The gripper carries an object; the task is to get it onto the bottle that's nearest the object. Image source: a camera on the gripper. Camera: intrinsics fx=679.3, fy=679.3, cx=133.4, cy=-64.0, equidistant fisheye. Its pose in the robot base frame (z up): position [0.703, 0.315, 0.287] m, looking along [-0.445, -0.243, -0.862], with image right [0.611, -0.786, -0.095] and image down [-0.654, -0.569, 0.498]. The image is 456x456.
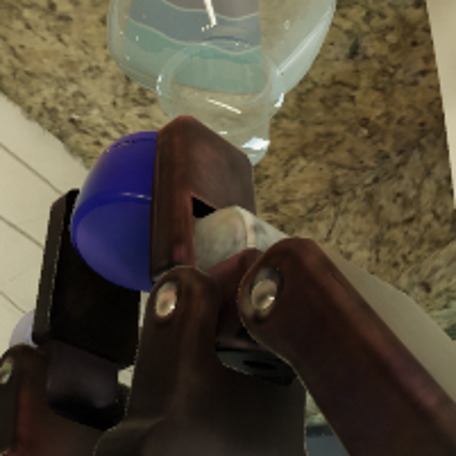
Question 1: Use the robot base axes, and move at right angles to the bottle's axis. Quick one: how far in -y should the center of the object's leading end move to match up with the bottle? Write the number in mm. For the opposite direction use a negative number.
12.3
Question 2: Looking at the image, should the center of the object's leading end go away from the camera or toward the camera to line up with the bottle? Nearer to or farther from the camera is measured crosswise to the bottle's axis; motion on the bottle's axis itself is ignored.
Away
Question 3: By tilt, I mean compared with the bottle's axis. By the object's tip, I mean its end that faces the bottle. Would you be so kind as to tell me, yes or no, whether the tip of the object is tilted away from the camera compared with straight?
Yes
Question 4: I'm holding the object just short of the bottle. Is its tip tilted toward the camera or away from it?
Away from the camera.
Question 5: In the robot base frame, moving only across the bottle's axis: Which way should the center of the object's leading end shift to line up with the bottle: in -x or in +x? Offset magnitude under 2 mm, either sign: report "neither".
+x
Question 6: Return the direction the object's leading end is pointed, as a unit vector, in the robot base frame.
[-0.05, -0.20, -0.98]
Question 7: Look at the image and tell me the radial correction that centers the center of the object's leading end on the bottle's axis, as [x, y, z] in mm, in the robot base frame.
[6.1, -12.3, 0.0]
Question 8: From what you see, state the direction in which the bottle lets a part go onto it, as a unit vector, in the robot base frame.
[0.00, 0.00, -1.00]
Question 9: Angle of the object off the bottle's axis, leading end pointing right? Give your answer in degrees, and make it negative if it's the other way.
7
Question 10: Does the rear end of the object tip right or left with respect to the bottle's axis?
Left
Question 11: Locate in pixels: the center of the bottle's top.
[220, 144]
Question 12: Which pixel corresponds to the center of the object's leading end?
[160, 180]
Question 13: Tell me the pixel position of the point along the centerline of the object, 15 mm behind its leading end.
[146, 226]
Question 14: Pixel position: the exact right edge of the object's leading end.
[225, 187]
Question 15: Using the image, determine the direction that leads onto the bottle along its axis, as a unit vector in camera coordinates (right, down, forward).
[0.09, -0.50, 0.86]
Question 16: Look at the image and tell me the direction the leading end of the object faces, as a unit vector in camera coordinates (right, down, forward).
[0.22, -0.34, 0.91]
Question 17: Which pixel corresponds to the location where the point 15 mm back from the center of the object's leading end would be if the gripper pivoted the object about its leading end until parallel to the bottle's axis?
[155, 235]
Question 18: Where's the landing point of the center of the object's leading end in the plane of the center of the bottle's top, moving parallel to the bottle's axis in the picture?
[164, 133]
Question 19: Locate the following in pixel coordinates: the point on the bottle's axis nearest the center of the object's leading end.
[220, 191]
